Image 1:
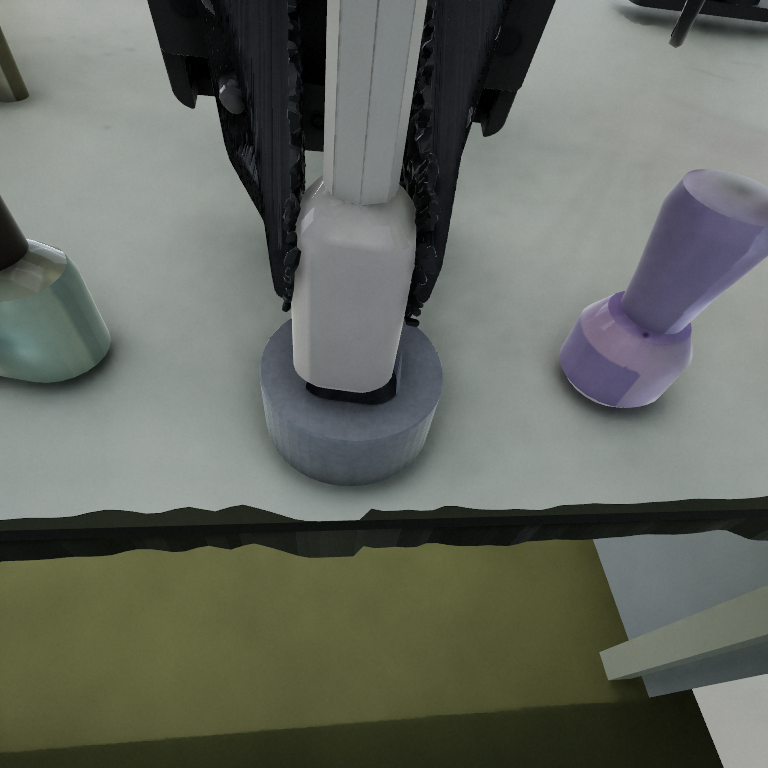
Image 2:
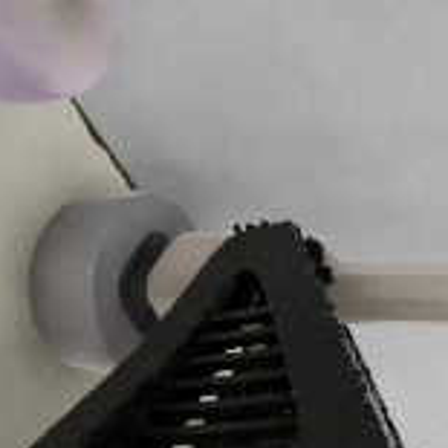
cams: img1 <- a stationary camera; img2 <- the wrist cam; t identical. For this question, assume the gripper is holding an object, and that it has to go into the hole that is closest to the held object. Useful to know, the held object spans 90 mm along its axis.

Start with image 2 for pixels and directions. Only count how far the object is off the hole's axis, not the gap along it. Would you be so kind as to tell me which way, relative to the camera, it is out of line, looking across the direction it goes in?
Away from the camera

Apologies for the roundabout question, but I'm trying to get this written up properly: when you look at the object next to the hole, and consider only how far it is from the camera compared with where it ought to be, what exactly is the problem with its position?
It's too far from the camera
